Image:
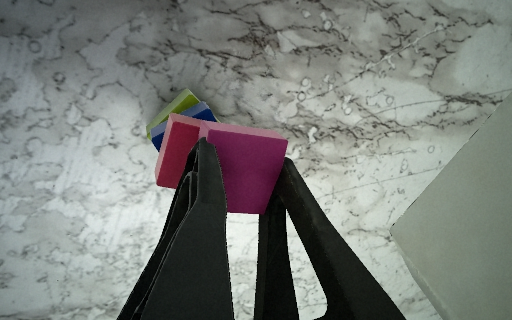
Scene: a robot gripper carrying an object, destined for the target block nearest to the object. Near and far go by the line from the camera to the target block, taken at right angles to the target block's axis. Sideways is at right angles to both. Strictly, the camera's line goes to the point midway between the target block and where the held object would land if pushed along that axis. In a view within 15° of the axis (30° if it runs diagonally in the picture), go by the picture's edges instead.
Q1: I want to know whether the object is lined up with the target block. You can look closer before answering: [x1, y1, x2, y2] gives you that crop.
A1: [110, 80, 310, 280]
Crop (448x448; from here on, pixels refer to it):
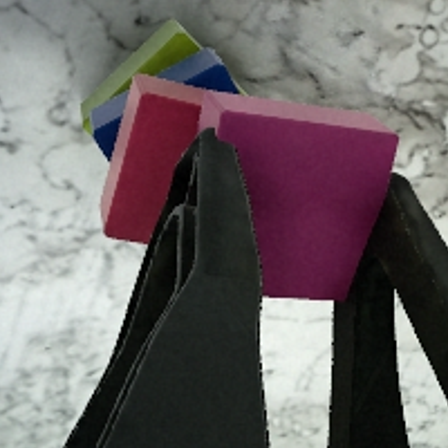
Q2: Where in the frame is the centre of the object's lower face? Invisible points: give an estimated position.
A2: [272, 184]
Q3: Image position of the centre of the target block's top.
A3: [201, 183]
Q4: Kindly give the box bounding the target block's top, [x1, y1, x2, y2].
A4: [101, 91, 298, 265]
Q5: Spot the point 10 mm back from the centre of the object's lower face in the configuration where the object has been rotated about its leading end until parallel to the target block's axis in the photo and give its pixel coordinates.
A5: [287, 207]
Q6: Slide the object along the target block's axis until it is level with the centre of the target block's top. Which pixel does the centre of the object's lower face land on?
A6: [252, 152]
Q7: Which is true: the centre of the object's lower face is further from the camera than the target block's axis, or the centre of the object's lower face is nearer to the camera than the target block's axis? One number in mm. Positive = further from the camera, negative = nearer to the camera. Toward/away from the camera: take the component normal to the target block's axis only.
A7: -1
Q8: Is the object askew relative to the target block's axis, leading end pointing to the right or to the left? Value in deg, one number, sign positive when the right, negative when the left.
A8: -2
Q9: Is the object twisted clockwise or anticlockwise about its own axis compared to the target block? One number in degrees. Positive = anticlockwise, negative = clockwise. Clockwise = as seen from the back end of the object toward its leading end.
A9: 6
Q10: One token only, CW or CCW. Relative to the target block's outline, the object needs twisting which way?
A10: CW
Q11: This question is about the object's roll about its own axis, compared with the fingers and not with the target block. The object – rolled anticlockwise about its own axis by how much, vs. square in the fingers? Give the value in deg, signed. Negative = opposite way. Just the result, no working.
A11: 7
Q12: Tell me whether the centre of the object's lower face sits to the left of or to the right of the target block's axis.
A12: right
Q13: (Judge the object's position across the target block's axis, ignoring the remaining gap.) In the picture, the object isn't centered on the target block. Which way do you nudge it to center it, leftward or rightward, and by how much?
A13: Leftward, 11 mm
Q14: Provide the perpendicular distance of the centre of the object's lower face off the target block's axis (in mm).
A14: 11 mm
